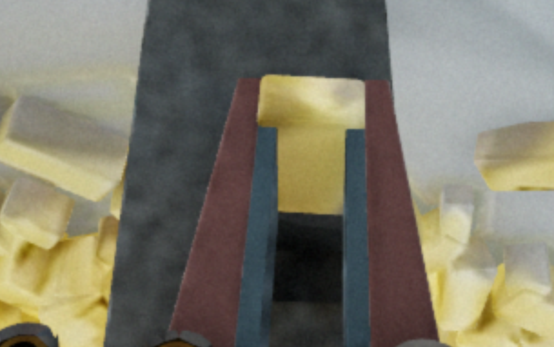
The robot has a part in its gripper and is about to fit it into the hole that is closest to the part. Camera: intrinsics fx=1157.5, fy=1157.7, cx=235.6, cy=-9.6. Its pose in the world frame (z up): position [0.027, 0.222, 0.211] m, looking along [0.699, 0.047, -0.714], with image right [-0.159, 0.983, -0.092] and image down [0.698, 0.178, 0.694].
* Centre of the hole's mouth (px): [303, 256]
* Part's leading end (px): [307, 189]
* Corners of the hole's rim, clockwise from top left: [240, 211], [365, 214], [370, 303], [237, 300]
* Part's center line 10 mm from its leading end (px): [310, 143]
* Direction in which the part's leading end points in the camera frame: [-0.01, 0.86, 0.51]
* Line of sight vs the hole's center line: 33.0°
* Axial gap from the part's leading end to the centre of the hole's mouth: 0.0063 m
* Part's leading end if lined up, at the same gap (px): [304, 235]
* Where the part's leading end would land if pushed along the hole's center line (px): [306, 211]
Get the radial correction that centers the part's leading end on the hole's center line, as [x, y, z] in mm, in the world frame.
[0.0, -0.1, 9.3]
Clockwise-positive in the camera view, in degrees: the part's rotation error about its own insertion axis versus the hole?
2.5°
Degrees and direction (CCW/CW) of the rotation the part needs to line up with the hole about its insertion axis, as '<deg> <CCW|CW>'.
2.5 CCW
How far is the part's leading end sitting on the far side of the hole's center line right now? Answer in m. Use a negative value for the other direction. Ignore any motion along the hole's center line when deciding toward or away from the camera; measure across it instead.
0.0093
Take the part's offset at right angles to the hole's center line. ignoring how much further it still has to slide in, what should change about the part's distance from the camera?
make it closer
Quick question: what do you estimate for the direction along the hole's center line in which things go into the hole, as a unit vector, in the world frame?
[0.99, 0.17, 0.00]
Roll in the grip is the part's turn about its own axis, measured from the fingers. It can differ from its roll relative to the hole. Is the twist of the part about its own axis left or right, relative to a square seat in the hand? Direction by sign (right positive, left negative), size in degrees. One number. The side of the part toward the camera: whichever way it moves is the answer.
0.1
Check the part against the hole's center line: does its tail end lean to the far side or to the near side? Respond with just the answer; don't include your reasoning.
Far side
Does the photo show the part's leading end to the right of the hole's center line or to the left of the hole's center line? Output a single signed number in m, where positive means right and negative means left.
0.0001
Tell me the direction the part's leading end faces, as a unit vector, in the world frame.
[0.96, 0.17, 0.23]
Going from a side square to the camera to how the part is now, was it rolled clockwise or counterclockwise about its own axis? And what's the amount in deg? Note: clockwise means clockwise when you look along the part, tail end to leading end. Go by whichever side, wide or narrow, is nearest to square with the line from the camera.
0.5° counterclockwise
